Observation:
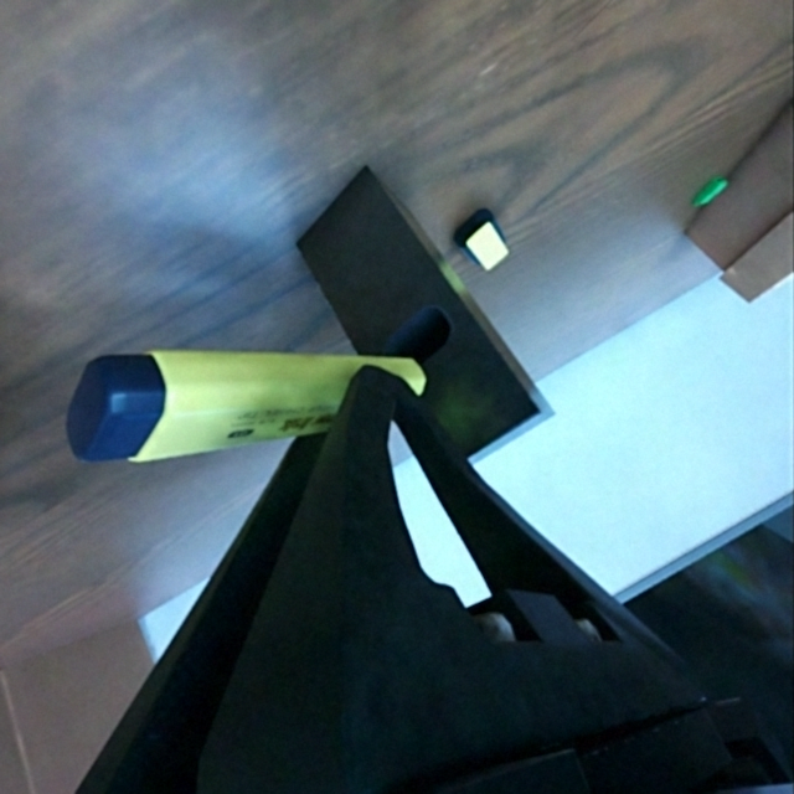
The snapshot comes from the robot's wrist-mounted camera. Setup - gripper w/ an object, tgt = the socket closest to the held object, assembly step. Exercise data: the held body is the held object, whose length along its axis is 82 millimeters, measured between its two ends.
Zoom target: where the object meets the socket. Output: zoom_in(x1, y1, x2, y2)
zoom_in(150, 40, 570, 460)
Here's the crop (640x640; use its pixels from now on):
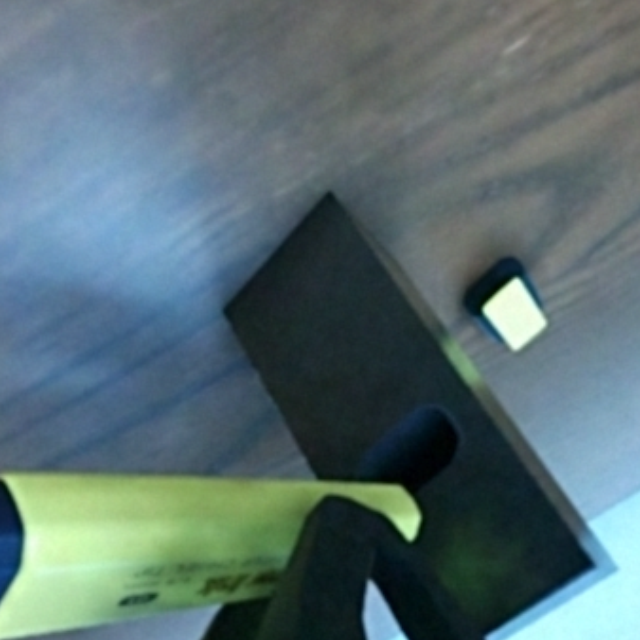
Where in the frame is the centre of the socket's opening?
(406,458)
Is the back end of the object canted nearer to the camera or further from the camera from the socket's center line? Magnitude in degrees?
further, 3°
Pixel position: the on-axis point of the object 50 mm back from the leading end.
(177,547)
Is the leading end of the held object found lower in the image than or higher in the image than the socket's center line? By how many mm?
lower, 17.9 mm
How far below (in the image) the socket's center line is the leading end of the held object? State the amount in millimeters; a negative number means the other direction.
+17.9
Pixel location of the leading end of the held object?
(373,533)
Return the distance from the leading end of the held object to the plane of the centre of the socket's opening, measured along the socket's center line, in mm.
11.5 mm
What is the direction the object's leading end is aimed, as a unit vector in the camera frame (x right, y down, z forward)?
[0.56, -0.05, 0.83]
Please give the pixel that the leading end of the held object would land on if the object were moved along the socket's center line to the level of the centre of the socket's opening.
(398,536)
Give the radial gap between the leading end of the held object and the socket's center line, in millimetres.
18.2 mm
